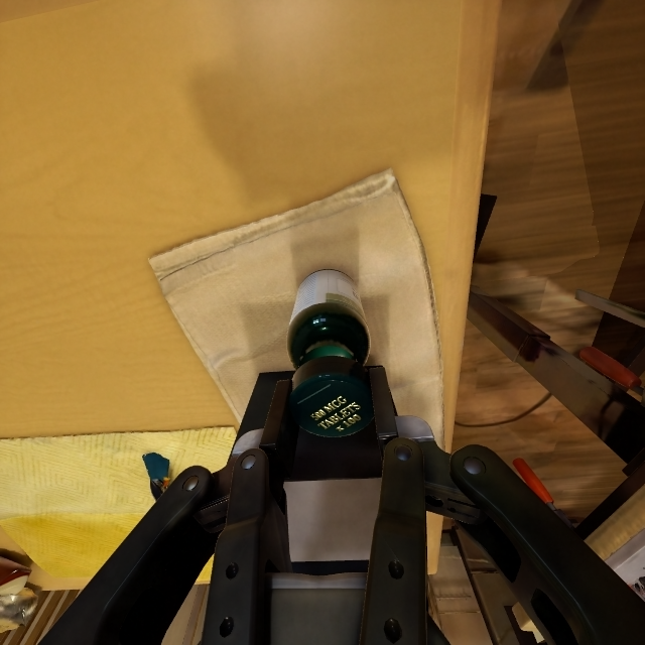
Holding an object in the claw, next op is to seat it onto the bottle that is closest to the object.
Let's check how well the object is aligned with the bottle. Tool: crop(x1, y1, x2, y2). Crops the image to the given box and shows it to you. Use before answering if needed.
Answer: crop(270, 310, 410, 450)
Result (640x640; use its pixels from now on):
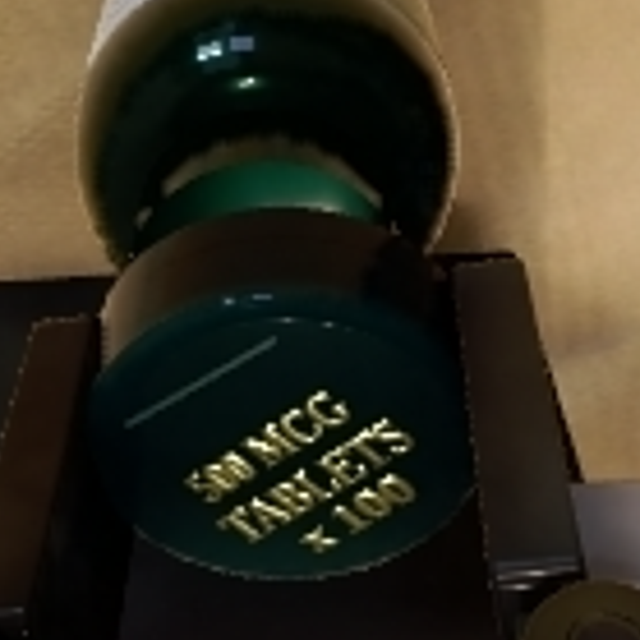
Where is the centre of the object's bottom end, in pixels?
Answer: (283, 351)
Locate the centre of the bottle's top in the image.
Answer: (266, 278)
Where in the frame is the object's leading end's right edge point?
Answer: (471, 350)
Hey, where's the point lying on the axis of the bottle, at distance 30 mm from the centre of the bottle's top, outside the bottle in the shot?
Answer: (267, 484)
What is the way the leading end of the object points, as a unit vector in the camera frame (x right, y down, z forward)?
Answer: [0.02, -0.51, 0.86]
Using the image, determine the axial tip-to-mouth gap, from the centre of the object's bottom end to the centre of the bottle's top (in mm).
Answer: 8.0 mm
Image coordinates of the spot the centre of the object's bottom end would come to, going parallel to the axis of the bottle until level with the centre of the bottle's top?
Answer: (282, 304)
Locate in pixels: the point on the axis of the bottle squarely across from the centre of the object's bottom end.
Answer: (266, 325)
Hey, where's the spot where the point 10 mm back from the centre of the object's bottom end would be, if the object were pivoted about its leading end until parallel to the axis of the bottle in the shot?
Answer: (285, 418)
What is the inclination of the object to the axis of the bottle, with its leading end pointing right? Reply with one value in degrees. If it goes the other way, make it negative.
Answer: 0
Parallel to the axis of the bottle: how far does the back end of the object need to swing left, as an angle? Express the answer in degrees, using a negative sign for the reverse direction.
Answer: 0
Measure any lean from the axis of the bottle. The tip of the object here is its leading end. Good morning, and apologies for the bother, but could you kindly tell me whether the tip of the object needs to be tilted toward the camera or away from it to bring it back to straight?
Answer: Away
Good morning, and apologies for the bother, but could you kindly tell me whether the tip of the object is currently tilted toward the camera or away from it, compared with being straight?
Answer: Toward
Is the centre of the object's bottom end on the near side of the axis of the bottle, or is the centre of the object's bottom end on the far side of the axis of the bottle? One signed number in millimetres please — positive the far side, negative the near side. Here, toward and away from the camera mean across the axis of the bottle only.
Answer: 3.5
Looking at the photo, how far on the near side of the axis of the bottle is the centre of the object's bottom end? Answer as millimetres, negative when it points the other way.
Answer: -3.5
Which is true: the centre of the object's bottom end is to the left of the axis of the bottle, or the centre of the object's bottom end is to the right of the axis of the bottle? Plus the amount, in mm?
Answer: Right, 1.8 mm
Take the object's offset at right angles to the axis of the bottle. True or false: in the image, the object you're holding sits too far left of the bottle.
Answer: False
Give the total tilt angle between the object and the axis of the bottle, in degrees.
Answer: 4°
